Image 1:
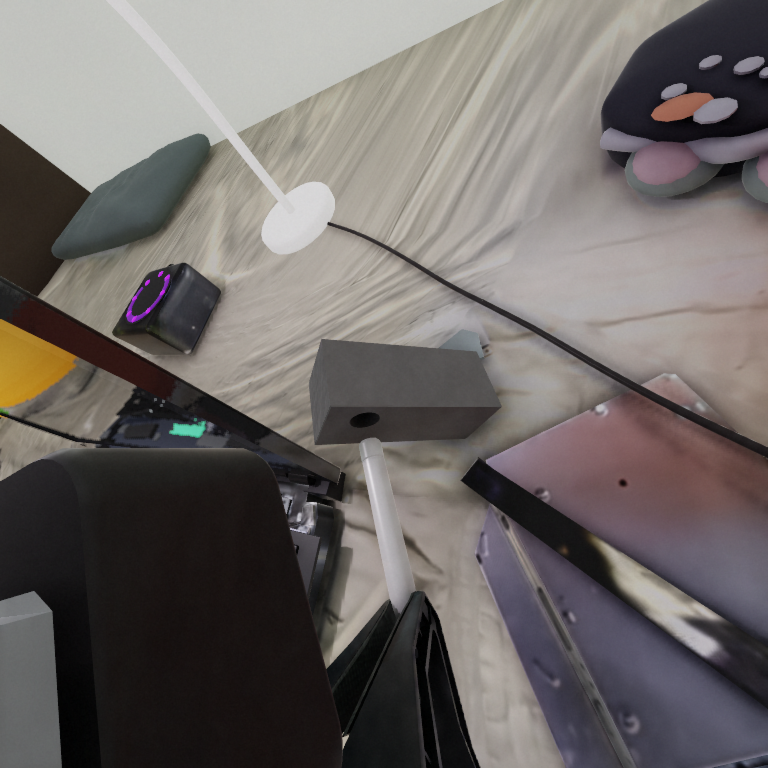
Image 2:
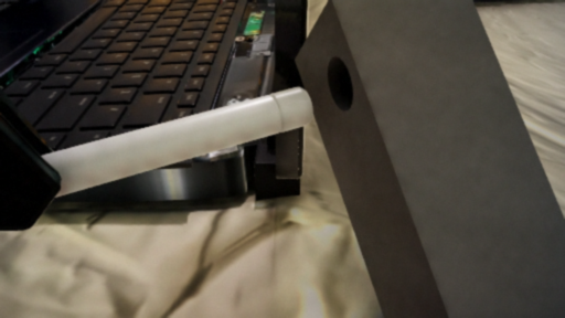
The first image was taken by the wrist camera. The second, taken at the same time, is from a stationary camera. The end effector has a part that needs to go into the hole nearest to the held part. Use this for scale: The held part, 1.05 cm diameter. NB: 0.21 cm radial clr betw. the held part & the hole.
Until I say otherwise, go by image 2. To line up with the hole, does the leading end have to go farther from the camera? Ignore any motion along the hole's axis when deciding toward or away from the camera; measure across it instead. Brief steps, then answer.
Image 2: leading end at (307, 104), hole at (339, 84)
Image 1: leading end at (369, 441), hole at (364, 420)
Let g be the gap along the axis, d the offset away from image 2's camera, and s the offset downward in image 2
s ≈ 3.2 mm
In image 2 it looks 9.6 mm out along the axis: 0.91 g + 0.41 d = 9.6
In image 1 it looks 0.1 mm across the axis (right is positive): -0.63 d + 0.78 s = 0.1
Solving: g = 8.8 mm, d = 3.8 mm
Final answer: No
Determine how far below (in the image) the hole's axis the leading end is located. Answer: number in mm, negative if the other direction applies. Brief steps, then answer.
Leading end at (307, 104), hole at (339, 84)
Gap along the axis ≈ 8.8 mm
Pushed straight in, it lands at (336, 97)
Its miss has a component of 12.0 px down in the image
Scale that way ≈ 3.74 px/mm
Offset = 12.0 / 3.74 = 3.2 mm
Final answer: 3.2
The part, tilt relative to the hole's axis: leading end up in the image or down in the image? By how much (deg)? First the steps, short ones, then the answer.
Leading end at (307, 104)
50 mm back along its center line: (120, 156)
If it were straight, that would be at (118, 150)
The difference has a component of 6.2 px down in the image
At about 4.14 px/mm, that's 6.2 / 4.14 = 1.5 mm
Its rear end leans asin(1.5 / 50) = 2° that way, so its leading end points up in the image
Final answer: Up, 2 degrees
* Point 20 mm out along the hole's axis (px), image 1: (372, 459)
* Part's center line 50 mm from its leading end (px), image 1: (394, 555)
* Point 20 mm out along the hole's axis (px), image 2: (269, 100)
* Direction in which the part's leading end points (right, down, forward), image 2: [0.92, -0.28, 0.28]
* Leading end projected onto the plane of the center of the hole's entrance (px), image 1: (365, 424)
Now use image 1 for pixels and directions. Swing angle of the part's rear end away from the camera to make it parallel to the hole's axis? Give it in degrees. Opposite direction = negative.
-1
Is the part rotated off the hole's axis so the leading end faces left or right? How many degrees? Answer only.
Left, 1 degree
